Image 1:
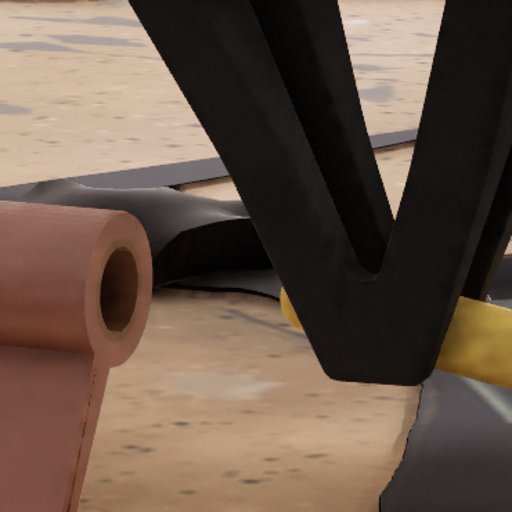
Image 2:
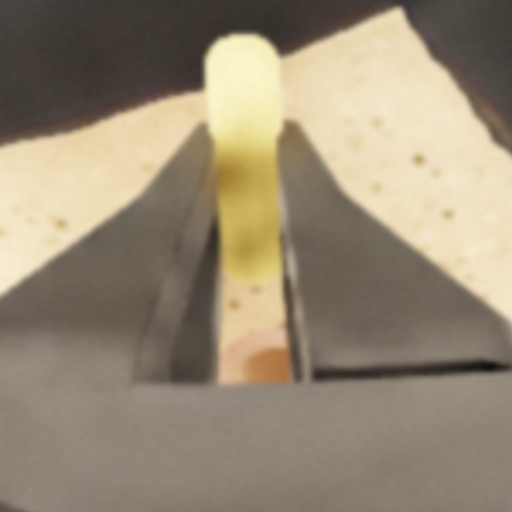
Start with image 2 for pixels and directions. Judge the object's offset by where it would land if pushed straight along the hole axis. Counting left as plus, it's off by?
2.4 mm
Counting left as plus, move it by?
-2.4 mm
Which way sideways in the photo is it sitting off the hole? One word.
left
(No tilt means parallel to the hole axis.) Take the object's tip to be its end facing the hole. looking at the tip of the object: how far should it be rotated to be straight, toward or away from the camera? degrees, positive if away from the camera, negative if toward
+9°
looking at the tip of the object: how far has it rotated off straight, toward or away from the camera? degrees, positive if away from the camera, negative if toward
-9°
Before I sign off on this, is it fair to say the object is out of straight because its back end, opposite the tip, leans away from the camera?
Yes
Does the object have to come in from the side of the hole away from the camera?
No
